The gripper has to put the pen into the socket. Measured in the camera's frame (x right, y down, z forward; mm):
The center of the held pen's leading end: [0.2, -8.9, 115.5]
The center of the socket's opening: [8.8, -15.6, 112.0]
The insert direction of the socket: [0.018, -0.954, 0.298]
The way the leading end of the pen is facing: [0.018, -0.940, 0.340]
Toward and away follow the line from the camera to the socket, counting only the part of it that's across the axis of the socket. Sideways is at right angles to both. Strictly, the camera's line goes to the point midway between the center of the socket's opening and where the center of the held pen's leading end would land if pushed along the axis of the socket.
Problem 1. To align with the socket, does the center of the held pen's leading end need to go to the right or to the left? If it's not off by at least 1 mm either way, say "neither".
Right
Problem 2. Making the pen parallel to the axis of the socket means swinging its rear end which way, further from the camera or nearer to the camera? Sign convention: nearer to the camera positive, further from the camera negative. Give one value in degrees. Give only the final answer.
-3
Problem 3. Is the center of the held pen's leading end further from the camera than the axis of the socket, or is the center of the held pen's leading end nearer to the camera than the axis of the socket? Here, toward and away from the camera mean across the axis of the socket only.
Further
